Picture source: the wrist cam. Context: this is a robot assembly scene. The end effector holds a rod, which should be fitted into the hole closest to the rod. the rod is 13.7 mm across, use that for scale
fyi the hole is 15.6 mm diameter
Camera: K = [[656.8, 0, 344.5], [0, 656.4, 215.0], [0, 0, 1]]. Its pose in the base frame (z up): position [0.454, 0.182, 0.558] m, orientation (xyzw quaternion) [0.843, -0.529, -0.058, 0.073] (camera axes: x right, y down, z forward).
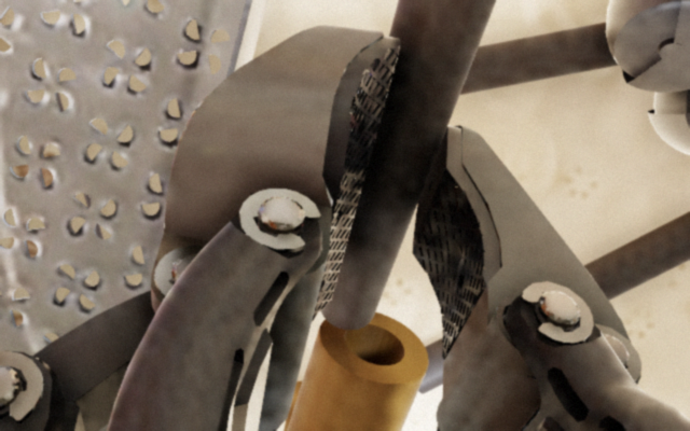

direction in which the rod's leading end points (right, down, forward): [-0.17, 0.65, 0.74]
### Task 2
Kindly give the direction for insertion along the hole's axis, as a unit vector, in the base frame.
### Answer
[-0.95, -0.16, -0.26]
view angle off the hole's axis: 55 deg
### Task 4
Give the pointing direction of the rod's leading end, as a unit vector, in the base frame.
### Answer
[-0.78, -0.17, -0.61]
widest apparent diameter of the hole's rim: 63 px
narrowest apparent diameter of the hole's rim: 37 px
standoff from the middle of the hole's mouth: 8.1 mm
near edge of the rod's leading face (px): [338, 329]
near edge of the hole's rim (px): [368, 362]
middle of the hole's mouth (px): [374, 343]
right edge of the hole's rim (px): [404, 354]
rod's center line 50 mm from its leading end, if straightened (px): [410, 115]
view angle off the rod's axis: 34 deg
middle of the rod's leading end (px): [347, 306]
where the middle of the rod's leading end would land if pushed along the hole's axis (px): [338, 332]
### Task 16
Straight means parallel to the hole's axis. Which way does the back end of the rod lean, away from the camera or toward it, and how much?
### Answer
Toward the camera, 22 degrees.
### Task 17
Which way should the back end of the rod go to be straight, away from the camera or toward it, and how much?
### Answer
Away from the camera, 22 degrees.
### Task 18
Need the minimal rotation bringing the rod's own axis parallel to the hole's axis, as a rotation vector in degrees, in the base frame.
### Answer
[-3, 22, -2]
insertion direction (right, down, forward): [-0.27, 0.86, 0.44]
